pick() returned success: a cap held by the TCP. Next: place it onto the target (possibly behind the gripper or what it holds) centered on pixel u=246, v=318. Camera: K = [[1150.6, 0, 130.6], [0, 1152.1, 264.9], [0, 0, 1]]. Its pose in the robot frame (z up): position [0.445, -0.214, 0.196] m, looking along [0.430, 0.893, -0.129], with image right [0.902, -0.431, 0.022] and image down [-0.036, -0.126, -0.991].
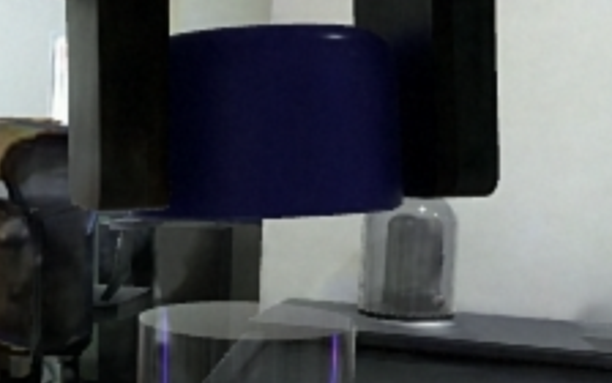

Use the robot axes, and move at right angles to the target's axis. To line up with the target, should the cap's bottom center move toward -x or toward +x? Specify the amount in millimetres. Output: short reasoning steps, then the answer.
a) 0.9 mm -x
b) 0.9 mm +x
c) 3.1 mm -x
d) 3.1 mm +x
Move to the right ≈ -1.6 mm, along [0.85, -0.53, 0.00]
Move further from the camera ≈ 0.9 mm, along [0.53, 0.85, 0.00]
x: -1.6 × 0.85 + 0.9 × 0.53 = -0.9 mm
So: a

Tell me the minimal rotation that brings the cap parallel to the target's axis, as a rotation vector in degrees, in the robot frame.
[4, 2, 0]

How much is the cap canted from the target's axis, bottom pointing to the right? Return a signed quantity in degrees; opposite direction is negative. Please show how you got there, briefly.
Bottom at (264, 212)
20 mm back along its center line: (258, 37)
If it were straight, that would be at (270, 36)
The difference has a component of 12.4 px to the left
At about 8.86 px/mm, that's 12.4 / 8.86 = 1.4 mm
Its rear end leans asin(1.4 / 20) = 4° that way, so its bottom points to the right
So: 4

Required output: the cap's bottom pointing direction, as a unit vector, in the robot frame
[0.04, -0.07, -1.00]

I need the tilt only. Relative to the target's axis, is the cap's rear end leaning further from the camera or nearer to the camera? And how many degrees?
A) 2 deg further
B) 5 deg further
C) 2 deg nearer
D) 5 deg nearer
A

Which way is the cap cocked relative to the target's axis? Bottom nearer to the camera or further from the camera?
nearer

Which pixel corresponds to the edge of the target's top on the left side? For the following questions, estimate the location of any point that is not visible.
(137, 313)

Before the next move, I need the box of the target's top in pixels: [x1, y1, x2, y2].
[137, 300, 356, 339]

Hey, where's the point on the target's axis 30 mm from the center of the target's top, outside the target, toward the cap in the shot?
(255, 59)

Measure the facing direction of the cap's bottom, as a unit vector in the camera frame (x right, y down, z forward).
[0.04, 1.00, 0.08]

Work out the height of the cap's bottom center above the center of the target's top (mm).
12.6

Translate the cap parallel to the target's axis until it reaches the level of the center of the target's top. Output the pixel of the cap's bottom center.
(260, 320)
